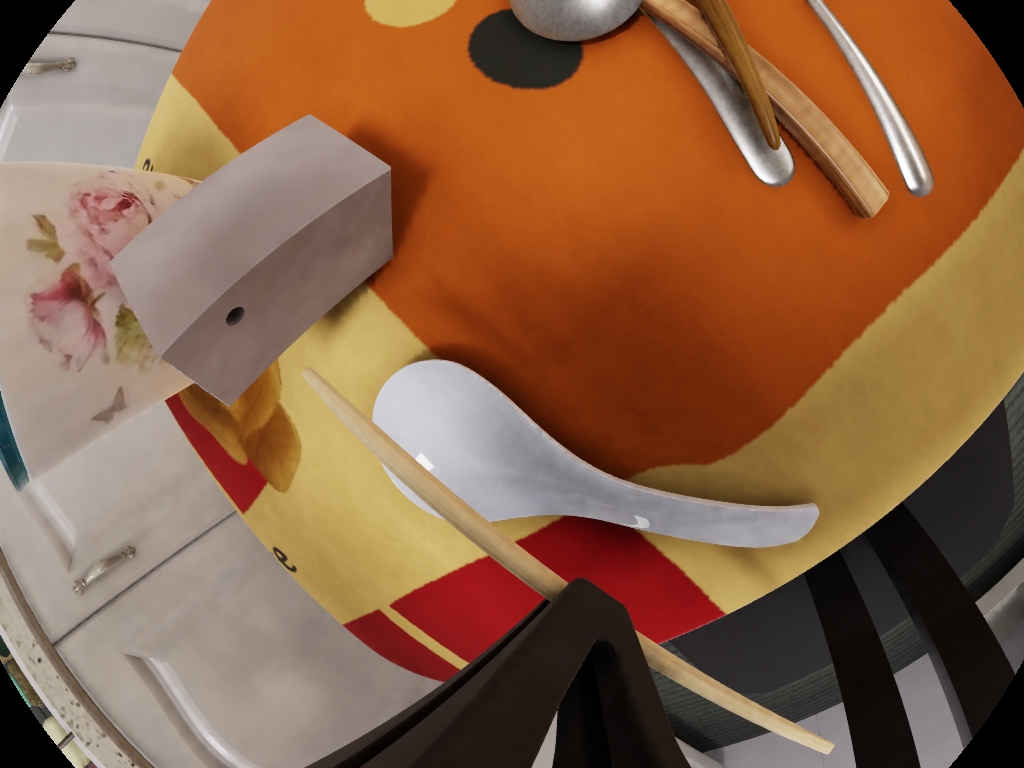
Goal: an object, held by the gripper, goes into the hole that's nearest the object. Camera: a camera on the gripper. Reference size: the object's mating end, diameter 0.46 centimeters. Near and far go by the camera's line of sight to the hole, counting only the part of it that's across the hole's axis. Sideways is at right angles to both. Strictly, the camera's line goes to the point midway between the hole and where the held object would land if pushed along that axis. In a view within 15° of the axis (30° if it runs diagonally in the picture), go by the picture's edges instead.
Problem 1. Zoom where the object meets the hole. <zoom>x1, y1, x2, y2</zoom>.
<zoom>220, 240, 440, 460</zoom>
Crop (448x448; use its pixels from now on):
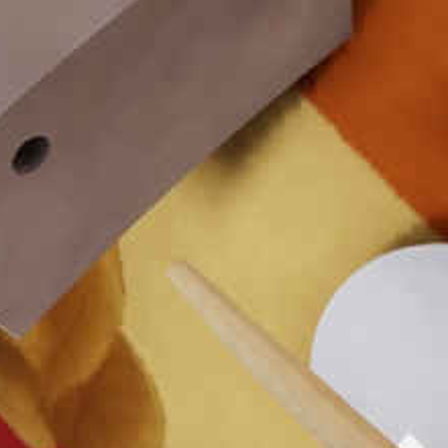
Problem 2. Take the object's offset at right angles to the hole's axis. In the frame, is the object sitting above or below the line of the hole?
Above
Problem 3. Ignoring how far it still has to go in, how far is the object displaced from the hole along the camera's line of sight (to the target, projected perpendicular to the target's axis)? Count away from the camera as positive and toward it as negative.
+2.4 mm
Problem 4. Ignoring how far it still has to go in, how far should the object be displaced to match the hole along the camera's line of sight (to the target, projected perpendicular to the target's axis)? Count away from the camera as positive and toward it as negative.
-2.4 mm
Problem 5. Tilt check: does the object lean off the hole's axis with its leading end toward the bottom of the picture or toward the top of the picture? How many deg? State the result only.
0°
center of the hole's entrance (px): [31, 155]
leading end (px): [174, 265]
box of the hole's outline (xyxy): [12, 136, 50, 174]
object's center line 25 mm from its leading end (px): [342, 431]
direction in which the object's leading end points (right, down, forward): [-0.76, -0.65, 0.04]
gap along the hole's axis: 21.7 mm
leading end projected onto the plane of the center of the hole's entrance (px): [63, 142]
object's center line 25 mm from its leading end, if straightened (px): [342, 432]
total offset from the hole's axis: 4.5 mm
